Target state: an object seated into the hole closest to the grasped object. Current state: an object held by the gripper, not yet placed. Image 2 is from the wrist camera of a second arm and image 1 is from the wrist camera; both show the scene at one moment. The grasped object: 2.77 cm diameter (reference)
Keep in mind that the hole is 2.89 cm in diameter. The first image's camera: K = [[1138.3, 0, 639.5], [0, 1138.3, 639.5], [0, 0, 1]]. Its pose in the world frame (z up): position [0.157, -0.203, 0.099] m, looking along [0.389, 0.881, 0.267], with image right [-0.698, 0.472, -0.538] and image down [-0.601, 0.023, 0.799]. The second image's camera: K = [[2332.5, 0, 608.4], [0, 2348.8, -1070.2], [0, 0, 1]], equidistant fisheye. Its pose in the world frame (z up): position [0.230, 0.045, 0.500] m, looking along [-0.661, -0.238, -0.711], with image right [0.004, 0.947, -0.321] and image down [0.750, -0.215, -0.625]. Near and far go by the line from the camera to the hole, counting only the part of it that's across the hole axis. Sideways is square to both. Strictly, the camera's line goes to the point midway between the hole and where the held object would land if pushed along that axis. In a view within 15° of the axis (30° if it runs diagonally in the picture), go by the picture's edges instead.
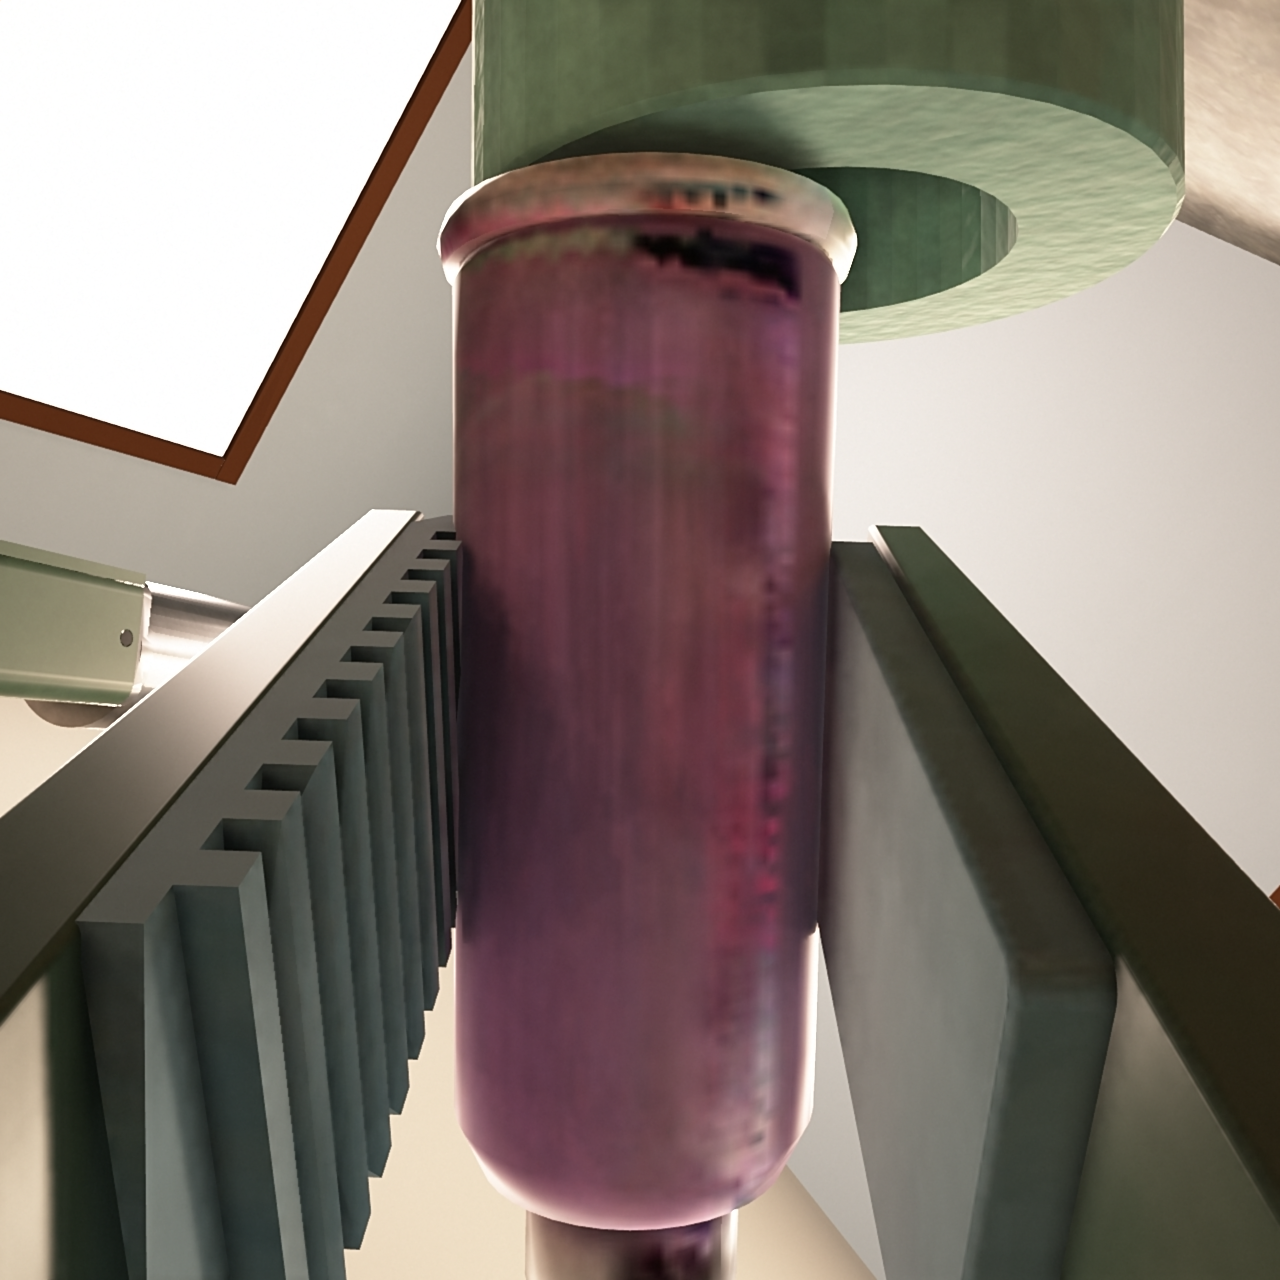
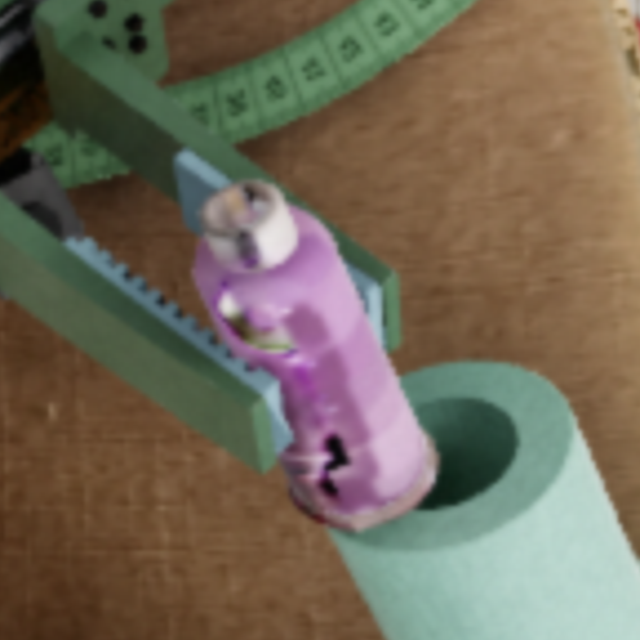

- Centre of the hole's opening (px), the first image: (811, 253)
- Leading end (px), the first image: (646, 233)
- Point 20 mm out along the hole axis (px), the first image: (811, 527)
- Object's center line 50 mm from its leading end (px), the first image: (648, 980)
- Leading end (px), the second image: (364, 475)
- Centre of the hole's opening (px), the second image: (440, 452)
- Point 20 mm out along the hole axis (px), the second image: (406, 379)
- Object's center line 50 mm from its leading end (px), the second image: (282, 286)
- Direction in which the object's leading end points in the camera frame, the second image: [0.22, 0.96, 0.19]
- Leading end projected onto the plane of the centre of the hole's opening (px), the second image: (366, 480)
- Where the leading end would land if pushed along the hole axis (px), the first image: (646, 212)

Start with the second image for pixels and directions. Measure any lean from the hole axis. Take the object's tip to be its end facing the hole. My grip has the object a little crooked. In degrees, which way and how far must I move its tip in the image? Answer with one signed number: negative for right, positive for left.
-2°

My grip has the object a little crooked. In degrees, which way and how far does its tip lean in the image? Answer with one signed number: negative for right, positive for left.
2°

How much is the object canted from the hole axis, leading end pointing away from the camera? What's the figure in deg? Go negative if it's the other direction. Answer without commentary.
2

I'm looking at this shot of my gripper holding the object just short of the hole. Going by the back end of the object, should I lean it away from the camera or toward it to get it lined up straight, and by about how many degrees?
Away from the camera, 2°
